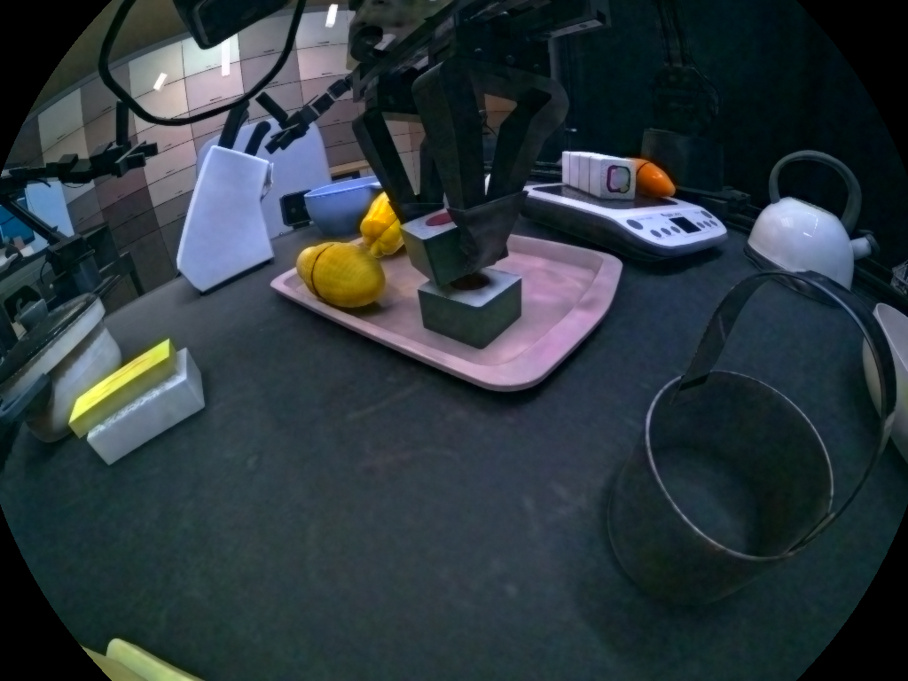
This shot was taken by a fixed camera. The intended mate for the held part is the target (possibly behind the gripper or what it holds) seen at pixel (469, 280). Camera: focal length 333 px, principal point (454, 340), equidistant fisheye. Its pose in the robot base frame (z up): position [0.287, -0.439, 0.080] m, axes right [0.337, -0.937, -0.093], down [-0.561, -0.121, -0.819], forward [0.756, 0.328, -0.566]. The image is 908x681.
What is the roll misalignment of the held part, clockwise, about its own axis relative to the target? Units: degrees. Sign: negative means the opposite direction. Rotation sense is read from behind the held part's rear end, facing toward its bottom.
25

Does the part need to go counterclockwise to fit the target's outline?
Yes

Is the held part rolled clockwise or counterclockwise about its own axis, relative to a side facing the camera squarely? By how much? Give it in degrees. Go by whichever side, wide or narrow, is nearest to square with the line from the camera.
20° counterclockwise

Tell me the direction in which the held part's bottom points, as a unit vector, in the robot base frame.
[0.08, -0.15, -0.99]

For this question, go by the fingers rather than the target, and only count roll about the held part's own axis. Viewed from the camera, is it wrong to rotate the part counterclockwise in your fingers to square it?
No

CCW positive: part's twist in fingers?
-7°

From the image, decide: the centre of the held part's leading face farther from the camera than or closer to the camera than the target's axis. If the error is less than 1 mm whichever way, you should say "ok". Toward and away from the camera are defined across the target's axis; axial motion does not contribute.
farther

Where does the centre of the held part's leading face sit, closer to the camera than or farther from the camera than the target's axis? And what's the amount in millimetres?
6 mm farther

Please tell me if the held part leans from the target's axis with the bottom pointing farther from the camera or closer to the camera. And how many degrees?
1° farther

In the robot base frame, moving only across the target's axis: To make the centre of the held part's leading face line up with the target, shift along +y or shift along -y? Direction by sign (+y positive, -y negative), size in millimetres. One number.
-7

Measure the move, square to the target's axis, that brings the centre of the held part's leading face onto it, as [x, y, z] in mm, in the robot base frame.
[-4.4, -6.8, 0.0]

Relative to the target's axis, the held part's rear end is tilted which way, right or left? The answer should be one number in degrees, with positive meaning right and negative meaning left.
-9

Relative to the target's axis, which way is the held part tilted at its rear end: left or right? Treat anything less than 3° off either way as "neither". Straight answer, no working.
left

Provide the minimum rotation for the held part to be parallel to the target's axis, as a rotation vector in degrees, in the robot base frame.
[8, 4, 0]
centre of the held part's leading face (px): (457, 260)
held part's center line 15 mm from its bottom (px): (449, 231)
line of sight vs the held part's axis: 68°
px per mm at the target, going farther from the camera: 0.9
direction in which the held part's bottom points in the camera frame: [0.25, 0.78, 0.57]
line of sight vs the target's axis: 66°
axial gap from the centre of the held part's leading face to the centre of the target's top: 8 mm
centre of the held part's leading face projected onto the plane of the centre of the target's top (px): (459, 275)
